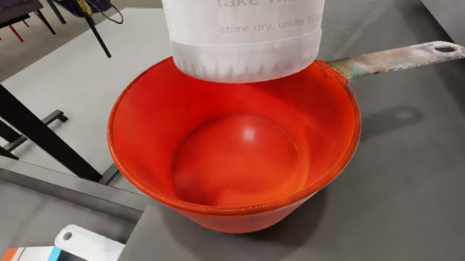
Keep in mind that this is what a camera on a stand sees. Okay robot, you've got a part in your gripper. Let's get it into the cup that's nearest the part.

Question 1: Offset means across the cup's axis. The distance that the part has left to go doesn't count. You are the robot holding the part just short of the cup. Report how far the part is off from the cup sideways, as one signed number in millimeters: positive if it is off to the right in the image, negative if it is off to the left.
+6.3 mm
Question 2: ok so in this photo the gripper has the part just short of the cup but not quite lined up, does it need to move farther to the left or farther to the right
farther to the left
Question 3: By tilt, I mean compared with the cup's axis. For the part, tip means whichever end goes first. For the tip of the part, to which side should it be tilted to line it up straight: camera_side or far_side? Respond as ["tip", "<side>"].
["tip", "far_side"]
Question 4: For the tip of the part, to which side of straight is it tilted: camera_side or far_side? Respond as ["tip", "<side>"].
["tip", "camera_side"]
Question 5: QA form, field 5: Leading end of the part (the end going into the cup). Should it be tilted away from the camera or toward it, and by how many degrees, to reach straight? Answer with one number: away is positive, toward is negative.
14°
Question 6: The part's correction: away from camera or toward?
Toward the camera.
